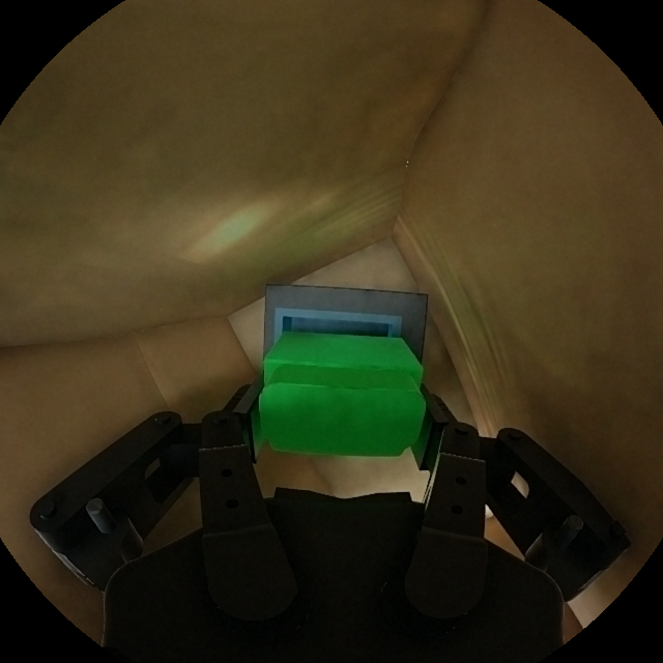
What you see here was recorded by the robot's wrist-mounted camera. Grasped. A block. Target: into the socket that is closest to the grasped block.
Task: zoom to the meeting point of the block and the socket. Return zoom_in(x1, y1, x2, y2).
zoom_in(260, 250, 510, 500)
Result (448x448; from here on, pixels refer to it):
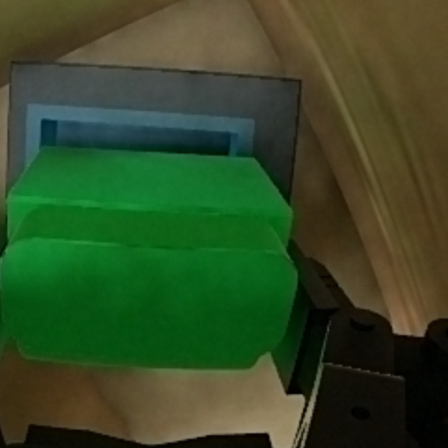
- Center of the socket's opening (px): (131, 218)
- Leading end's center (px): (143, 244)
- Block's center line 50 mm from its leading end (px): (142, 352)
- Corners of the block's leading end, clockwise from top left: (42, 145), (255, 157), (228, 324), (45, 314)
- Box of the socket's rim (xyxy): [36, 118, 238, 310]
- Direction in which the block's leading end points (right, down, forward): [0.03, -0.28, 0.96]
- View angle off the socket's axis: 17 degrees
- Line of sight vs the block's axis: 28 degrees
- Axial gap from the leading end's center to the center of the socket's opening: 9.0 mm
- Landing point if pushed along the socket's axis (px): (145, 235)
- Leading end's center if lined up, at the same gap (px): (128, 226)
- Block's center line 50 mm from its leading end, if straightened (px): (122, 320)
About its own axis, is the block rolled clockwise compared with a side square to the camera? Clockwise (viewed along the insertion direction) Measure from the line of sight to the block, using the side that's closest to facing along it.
Yes
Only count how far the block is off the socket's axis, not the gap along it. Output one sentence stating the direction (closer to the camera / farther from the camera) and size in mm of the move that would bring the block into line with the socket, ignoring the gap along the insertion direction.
Move it 4.0 mm closer to the camera.
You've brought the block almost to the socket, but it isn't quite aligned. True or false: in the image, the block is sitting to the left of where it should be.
False
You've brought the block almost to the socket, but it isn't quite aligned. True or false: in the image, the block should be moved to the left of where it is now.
True
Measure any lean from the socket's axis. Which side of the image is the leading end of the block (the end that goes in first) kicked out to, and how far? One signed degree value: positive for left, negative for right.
7°
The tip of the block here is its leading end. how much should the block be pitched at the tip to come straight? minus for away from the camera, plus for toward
-8°
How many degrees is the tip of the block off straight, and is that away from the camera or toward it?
8°, toward the camera
